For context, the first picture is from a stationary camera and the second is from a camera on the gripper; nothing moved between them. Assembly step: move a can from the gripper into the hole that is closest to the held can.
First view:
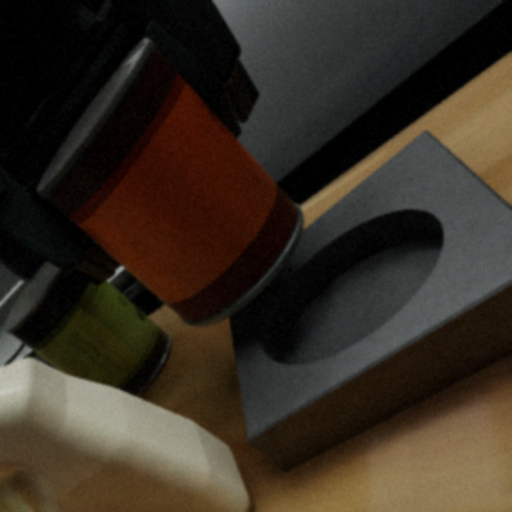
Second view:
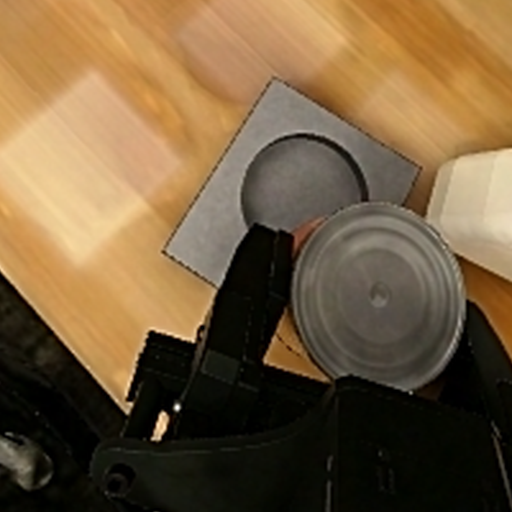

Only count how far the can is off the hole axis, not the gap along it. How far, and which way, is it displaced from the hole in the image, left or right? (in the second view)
5 mm right

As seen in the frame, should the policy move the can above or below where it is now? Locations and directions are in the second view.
Above

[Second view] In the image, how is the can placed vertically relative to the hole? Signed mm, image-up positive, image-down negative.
-30 mm

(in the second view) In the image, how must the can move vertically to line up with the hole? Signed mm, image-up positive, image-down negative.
+30 mm
